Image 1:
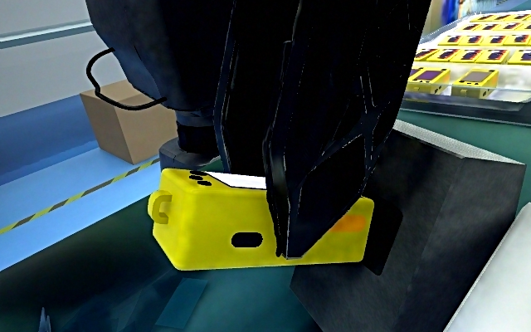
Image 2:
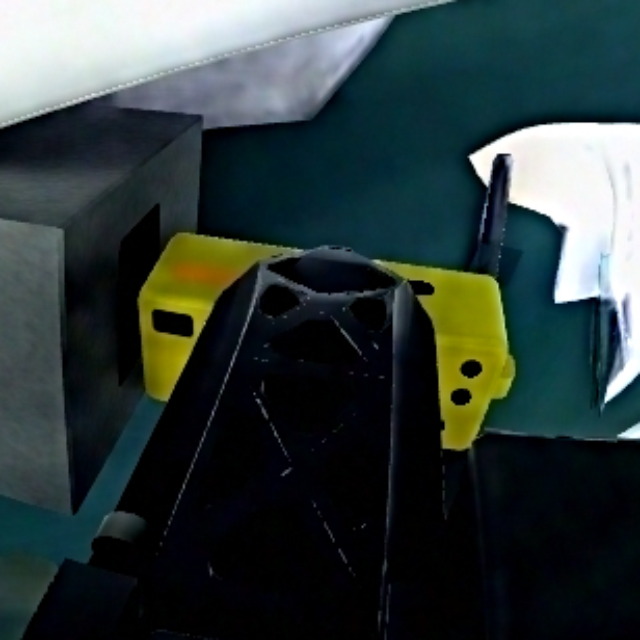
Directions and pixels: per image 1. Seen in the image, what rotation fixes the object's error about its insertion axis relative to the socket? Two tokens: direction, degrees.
clockwise 11.3
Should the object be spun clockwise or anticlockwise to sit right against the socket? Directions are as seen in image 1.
clockwise
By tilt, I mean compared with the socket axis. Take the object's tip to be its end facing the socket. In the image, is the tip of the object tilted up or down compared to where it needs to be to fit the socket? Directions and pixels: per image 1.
down
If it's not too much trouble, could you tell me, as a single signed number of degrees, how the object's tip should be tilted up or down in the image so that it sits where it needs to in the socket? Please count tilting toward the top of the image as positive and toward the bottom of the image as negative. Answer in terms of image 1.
+1.7°
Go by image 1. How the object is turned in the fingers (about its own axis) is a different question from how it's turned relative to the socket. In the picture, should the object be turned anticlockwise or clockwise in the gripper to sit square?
clockwise
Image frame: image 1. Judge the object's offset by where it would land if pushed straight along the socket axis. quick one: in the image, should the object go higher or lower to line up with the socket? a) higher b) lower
b
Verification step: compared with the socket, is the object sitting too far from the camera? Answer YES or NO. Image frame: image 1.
YES
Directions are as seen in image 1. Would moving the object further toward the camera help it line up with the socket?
Yes
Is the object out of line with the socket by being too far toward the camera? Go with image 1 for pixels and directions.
No
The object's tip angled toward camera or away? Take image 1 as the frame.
away
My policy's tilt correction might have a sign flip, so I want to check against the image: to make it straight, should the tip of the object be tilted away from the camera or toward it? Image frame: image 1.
The tip should be tilted toward the camera.
